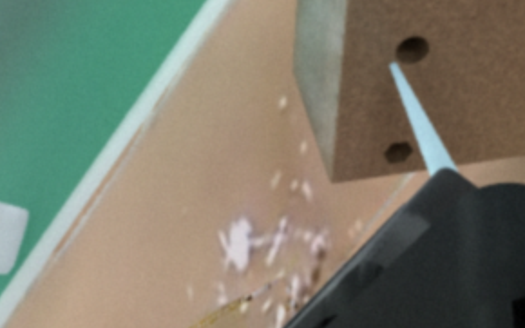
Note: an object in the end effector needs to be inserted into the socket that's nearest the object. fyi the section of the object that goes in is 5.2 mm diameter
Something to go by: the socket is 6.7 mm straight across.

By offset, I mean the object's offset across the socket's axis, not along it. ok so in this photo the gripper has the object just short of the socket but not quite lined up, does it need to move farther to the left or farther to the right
farther to the right
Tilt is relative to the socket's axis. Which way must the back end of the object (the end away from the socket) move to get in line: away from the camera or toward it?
Toward it
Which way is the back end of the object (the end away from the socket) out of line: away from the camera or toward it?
Away from the camera
